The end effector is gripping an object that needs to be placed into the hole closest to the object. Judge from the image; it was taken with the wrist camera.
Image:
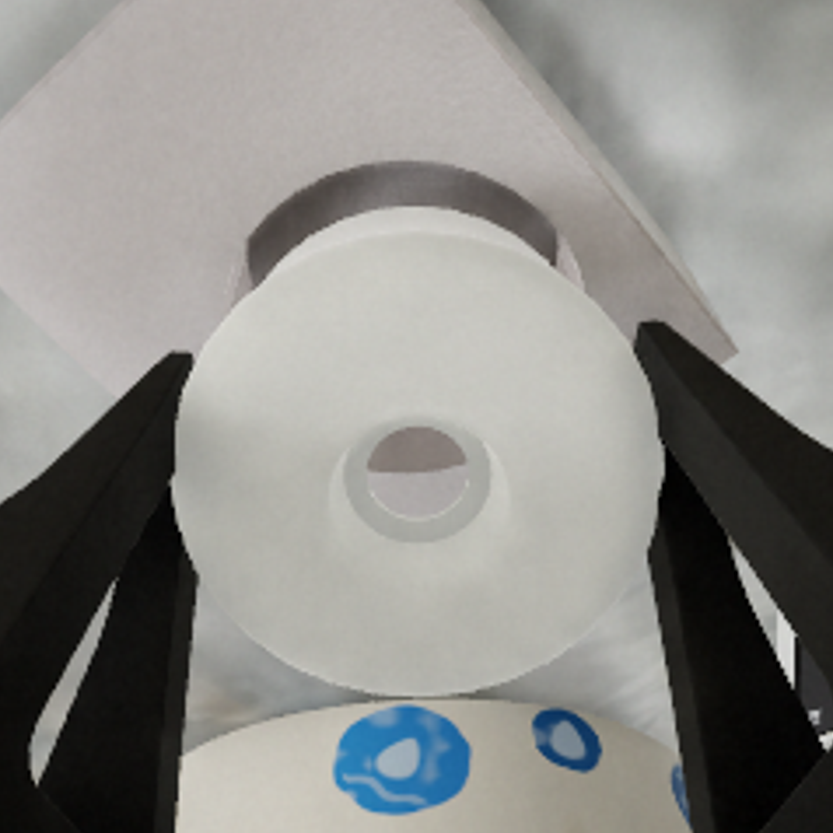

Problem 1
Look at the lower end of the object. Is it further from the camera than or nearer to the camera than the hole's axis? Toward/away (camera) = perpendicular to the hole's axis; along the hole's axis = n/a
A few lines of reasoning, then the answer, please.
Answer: Leading end at (413, 390), hole at (405, 332)
Gap along the axis ≈ 9.7 mm
Pushed straight in, it lands at (412, 356)
Its miss has a component of 25.0 px further from the camera
Scale that way ≈ 5.19 px/mm
Offset = 25.0 / 5.19 = 4.8 mm
Answer: Further
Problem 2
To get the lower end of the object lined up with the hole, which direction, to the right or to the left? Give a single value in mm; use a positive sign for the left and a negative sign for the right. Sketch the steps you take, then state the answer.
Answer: Leading end at (413, 390), hole at (405, 332)
Gap along the axis ≈ 9.7 mm
Pushed straight in, it lands at (412, 356)
Its miss has a component of 6.1 px to the right
Scale that way ≈ 6.14 px/mm
Offset = 6.1 / 6.14 = 1.0 mm
Answer: 1.0
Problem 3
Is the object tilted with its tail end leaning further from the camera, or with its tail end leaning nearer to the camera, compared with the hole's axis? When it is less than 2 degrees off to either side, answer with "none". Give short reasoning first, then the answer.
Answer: Leading end at (413, 390)
30 mm back along its center line: (416, 452)
If it were straight, that would be at (420, 518)
The difference has a component of 58.3 px nearer to the camera
At about 5.9 px/mm, that's 58.3 / 5.9 = 9.9 mm
Its tail end leans asin(9.9 / 30) = 19° that way, so its leading end points further from the camera
Answer: Nearer
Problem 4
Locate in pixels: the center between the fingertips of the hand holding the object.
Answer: (414, 375)
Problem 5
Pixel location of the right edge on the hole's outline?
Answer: (586, 323)
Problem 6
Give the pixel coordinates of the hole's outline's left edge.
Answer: (223, 337)
